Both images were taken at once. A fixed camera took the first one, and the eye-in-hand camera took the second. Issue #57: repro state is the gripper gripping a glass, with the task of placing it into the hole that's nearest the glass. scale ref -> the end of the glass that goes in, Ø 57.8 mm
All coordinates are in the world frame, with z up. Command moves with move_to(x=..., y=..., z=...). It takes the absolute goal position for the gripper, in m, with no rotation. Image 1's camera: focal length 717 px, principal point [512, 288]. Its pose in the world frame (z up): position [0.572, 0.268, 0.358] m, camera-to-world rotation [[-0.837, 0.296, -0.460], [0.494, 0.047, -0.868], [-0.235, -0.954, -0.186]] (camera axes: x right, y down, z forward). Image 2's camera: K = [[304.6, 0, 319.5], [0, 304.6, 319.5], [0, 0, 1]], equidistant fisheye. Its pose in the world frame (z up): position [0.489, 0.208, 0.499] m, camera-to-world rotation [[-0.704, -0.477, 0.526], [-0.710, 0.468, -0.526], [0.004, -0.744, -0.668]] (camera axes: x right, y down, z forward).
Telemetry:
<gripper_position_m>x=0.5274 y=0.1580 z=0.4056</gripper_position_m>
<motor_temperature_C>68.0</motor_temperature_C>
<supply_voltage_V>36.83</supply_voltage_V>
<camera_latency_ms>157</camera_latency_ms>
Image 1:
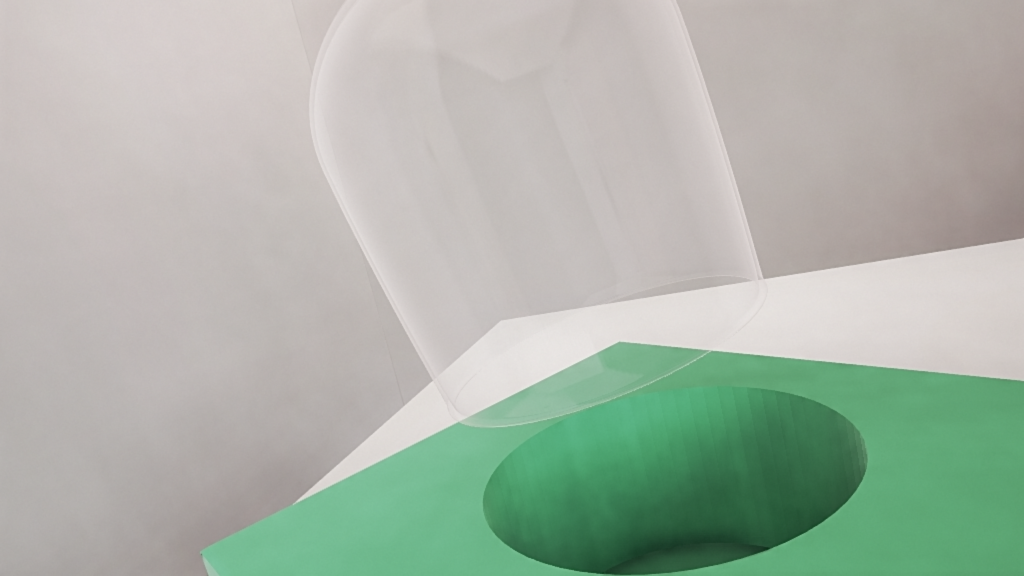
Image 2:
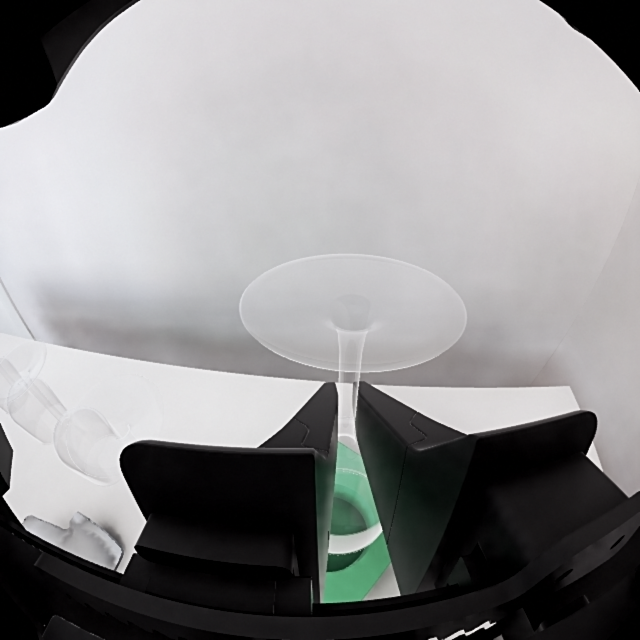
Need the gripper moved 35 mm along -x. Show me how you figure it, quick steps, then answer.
Now at x=0.5274 y=0.1580 z=0.4056
Move by x=-0.0350 y=0.0000 z=0.0000
x: 0.5274 - 0.0350 = 0.4924
y: 0.1580 + 0.0000 = 0.1580
z: 0.4056 + 0.0000 = 0.4056
Final answer: move_to(x=0.4924, y=0.1580, z=0.4056)
